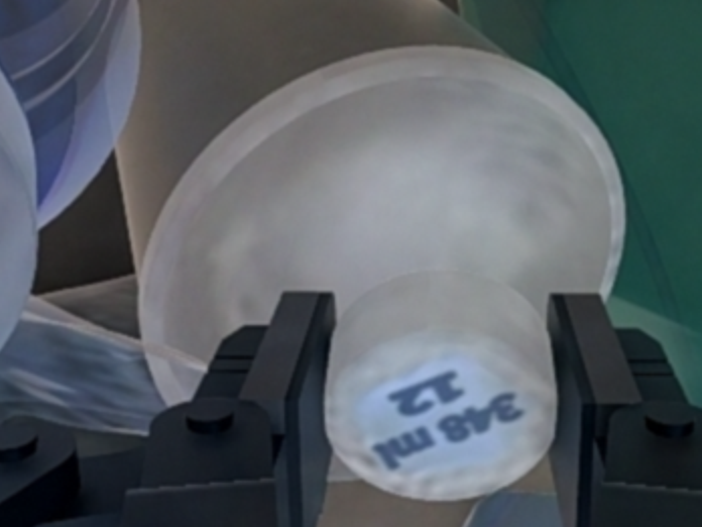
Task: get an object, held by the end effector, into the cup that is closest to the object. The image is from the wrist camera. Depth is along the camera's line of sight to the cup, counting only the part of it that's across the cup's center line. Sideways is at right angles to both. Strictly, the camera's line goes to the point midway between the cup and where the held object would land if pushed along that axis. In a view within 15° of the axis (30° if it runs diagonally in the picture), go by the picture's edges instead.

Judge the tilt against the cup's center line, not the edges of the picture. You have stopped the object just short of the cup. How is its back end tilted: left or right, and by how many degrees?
Left, 19°

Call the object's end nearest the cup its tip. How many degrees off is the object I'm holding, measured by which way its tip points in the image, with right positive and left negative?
19°

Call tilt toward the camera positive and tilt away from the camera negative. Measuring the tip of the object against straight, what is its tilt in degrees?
-9°

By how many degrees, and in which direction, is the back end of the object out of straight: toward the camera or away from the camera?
9°, toward the camera

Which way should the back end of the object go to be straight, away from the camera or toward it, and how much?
Away from the camera, 9 degrees.
